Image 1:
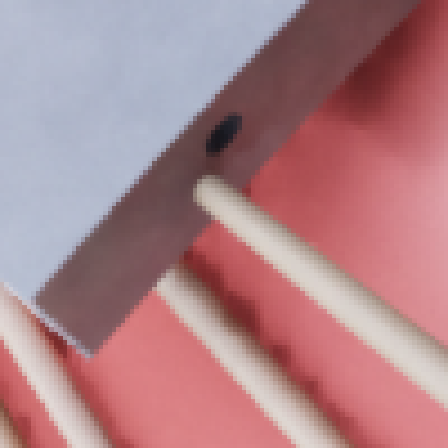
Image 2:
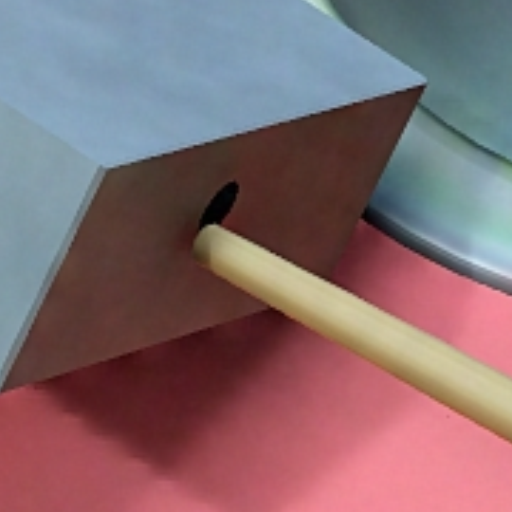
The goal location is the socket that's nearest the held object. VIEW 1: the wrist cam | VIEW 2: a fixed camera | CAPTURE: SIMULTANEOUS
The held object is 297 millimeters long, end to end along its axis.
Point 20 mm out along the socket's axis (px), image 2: (379, 314)
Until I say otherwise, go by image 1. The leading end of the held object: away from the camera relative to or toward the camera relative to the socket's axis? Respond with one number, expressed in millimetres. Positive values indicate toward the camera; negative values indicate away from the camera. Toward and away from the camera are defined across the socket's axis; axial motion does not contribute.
-0.2
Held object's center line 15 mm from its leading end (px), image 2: (326, 309)
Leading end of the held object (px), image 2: (200, 240)
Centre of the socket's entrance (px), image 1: (223, 134)
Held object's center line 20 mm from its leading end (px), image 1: (313, 272)
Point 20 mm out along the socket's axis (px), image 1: (336, 224)
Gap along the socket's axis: 2.2 mm
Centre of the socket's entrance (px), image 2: (218, 208)
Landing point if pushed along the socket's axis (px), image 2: (182, 228)
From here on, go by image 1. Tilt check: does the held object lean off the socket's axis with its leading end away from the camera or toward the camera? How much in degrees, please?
Away, 5 degrees
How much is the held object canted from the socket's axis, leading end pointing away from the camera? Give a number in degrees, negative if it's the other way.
5
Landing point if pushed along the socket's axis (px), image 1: (191, 176)
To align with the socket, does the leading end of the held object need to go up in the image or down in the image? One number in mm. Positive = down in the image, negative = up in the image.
-6.7
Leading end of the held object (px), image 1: (203, 185)
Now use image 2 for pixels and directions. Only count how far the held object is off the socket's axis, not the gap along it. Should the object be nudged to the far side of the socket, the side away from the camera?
Yes
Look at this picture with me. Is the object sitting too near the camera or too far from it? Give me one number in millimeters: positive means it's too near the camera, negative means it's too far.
+5.6 mm
